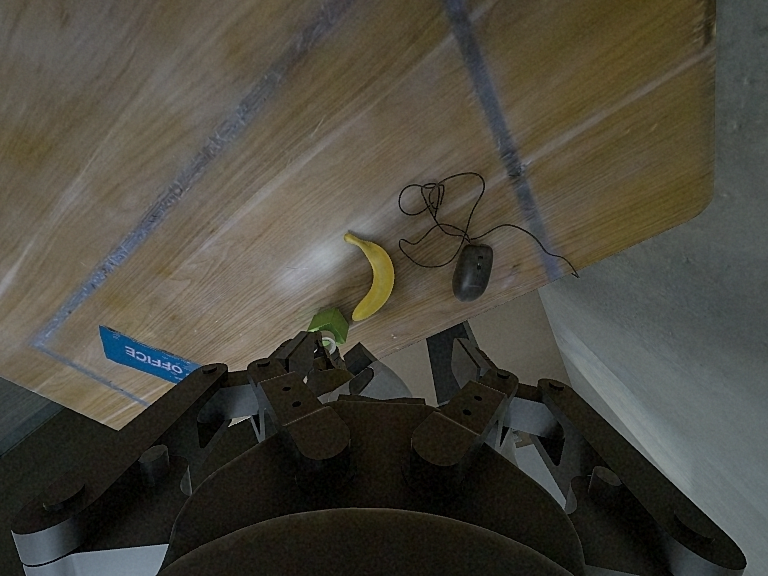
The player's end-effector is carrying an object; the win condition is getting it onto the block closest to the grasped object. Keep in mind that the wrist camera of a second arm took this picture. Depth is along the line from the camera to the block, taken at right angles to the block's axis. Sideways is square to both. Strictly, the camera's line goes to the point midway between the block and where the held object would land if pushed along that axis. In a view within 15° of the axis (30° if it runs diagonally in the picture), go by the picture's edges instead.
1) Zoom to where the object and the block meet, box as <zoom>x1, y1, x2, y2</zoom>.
<zoom>260, 280, 360, 380</zoom>
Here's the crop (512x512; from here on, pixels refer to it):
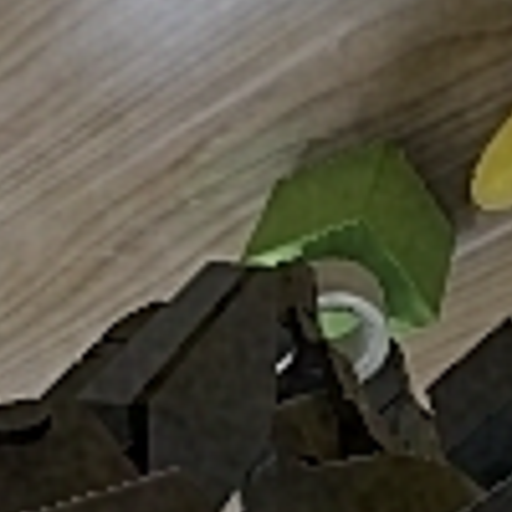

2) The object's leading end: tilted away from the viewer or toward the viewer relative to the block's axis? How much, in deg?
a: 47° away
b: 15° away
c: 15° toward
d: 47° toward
b

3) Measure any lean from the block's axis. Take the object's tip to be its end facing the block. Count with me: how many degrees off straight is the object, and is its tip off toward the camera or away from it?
15 degrees, away from the camera.

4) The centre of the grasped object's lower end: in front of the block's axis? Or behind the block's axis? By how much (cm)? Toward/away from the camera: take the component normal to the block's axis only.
Can't tell exactly from this view: probably between 0.7 cm in front and 0.4 cm behind. I'd look again from closer, or from another side.

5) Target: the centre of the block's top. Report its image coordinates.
[338, 295]

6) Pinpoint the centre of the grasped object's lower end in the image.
[327, 306]

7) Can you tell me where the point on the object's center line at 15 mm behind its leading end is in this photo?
[329, 330]

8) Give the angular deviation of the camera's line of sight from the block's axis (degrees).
45°

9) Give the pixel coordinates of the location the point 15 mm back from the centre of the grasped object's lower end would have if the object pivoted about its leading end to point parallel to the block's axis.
[317, 337]

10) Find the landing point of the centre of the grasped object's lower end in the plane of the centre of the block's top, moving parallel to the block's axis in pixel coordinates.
[335, 283]
